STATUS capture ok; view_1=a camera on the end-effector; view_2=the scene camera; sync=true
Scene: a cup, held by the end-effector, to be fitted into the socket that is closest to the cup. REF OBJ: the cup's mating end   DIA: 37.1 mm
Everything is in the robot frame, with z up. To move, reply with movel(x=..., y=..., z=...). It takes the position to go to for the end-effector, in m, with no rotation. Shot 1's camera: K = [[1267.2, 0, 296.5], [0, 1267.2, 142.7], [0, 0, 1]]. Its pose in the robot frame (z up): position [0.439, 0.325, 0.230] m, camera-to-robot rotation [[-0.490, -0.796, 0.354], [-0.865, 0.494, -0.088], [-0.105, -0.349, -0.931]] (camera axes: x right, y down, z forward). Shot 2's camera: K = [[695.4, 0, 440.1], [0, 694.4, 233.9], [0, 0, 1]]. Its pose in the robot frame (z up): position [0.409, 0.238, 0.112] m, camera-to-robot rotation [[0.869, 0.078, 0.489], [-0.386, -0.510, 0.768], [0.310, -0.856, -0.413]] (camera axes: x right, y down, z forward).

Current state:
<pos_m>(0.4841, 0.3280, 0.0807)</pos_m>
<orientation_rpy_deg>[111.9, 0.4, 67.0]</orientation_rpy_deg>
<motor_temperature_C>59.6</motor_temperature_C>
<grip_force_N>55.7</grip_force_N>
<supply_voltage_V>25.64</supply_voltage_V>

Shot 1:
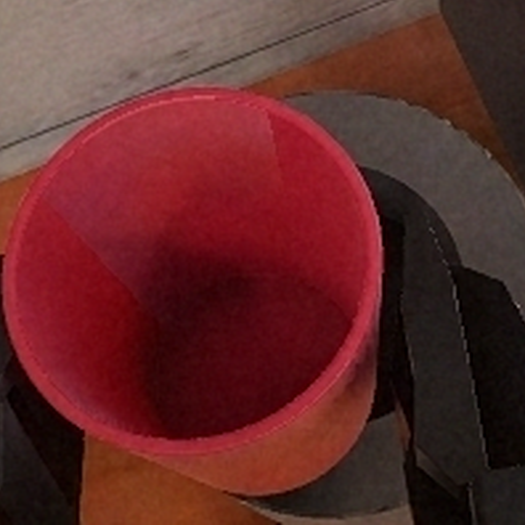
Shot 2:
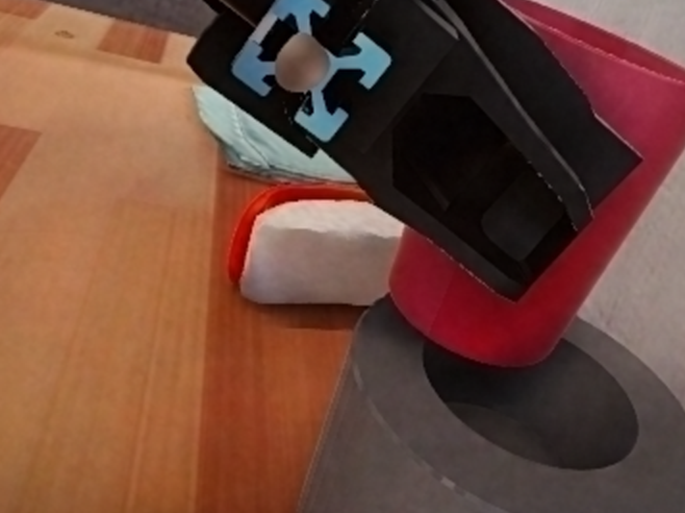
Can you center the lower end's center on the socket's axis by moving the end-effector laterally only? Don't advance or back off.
movel(x=0.4913, y=0.3127, z=0.0807)
